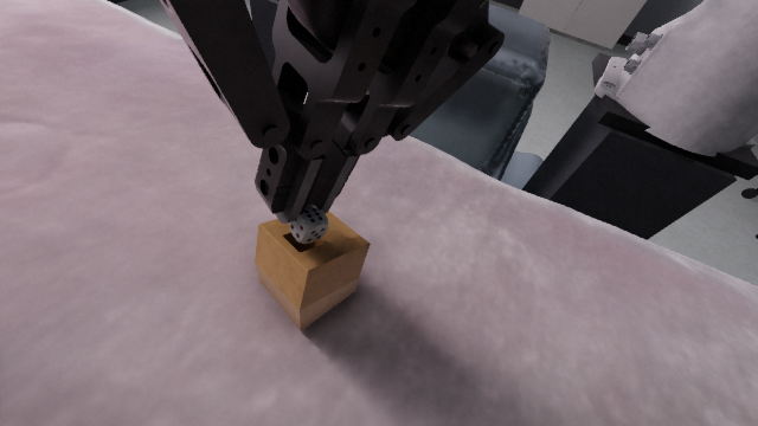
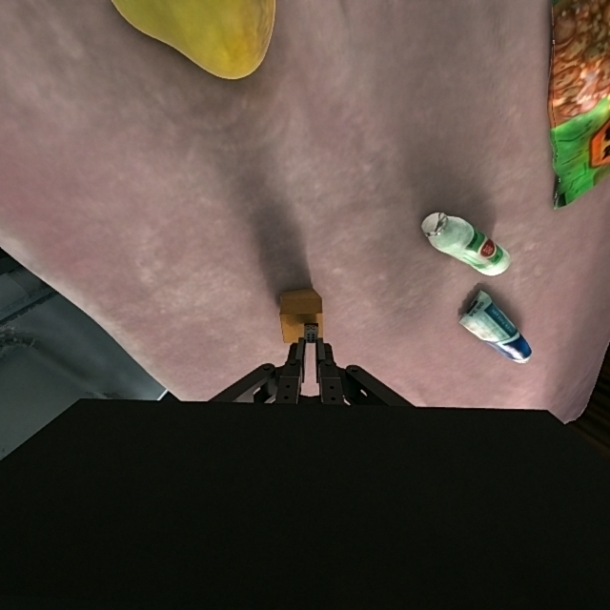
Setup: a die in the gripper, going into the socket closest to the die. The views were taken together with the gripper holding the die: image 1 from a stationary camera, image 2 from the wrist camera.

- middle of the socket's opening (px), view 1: (303, 239)
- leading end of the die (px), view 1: (304, 233)
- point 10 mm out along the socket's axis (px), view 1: (306, 221)
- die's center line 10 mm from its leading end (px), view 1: (311, 218)
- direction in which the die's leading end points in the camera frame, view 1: [-0.45, 0.66, 0.60]
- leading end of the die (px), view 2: (311, 331)
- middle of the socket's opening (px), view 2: (311, 328)
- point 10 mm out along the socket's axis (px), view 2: (311, 335)
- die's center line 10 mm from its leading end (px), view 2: (310, 336)
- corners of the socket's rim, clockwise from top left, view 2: (303, 322), (318, 322), (318, 333), (304, 333)
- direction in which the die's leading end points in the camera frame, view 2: [0.04, -0.35, 0.94]
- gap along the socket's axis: 0.35 cm
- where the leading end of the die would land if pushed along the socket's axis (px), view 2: (311, 328)
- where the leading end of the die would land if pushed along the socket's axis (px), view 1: (303, 239)
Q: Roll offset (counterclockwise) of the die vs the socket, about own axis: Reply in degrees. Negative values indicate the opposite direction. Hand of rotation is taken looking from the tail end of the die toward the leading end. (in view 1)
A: -3
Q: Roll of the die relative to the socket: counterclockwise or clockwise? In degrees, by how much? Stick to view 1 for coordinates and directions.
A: clockwise, 3 deg
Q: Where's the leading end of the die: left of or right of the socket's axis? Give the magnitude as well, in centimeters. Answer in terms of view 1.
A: 0.00 cm
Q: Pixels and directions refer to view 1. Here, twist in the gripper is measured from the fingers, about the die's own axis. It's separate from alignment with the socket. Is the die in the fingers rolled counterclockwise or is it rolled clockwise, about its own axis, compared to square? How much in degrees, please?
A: clockwise, 1 deg
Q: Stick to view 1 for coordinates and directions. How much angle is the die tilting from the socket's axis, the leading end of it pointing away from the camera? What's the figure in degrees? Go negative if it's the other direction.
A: 11
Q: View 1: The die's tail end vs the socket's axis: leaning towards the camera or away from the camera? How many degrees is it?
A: towards, 11 deg
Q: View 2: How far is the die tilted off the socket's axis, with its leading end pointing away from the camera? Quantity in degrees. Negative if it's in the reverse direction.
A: 15
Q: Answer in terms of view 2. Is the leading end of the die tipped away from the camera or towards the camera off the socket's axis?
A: away
